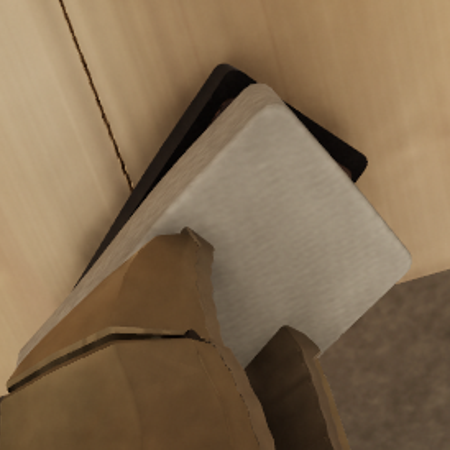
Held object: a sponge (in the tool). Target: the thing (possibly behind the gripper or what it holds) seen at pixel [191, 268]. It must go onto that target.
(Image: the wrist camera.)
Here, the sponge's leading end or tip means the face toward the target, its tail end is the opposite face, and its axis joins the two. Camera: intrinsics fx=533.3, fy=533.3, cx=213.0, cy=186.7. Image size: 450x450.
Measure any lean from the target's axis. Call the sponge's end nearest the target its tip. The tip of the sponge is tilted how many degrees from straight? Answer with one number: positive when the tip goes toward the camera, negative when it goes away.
+8°

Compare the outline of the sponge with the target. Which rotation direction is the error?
Clockwise

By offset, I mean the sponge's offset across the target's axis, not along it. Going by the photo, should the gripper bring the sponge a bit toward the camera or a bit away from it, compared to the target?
A bit away from the camera, 1 mm.

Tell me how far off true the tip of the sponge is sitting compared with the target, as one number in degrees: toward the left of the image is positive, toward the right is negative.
8°

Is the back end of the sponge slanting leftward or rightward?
It slants rightward.

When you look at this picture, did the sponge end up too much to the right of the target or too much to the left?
right
